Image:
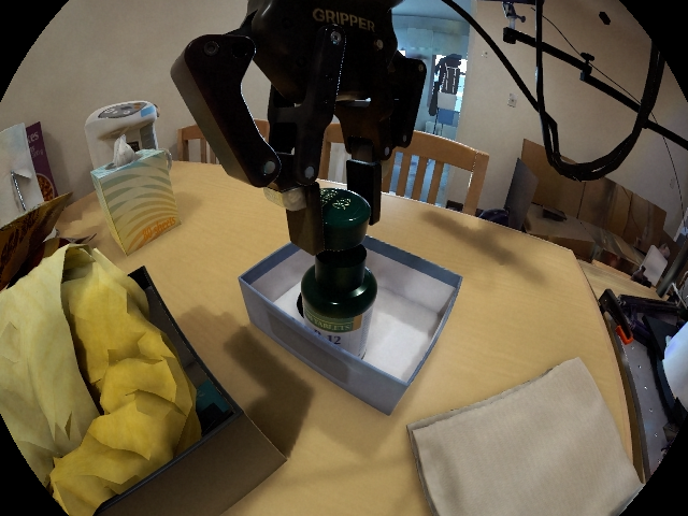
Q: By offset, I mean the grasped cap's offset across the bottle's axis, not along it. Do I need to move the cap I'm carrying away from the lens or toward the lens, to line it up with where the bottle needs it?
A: I need to move it toward the lens.

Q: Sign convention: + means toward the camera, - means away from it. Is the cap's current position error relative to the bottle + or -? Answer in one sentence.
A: The error is -.

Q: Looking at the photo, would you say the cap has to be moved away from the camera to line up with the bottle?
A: No

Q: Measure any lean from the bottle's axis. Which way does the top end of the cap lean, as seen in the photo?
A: Right

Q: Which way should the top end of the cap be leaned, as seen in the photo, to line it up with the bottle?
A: Left

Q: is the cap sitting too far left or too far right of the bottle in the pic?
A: too far left

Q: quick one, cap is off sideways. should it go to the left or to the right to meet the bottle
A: to the right

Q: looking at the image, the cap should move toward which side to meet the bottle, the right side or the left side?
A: the right side

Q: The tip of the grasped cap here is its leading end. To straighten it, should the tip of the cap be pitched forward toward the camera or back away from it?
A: The tip should be pitched forward toward the camera.

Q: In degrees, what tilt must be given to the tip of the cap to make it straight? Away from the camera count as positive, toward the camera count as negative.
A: -6.0°
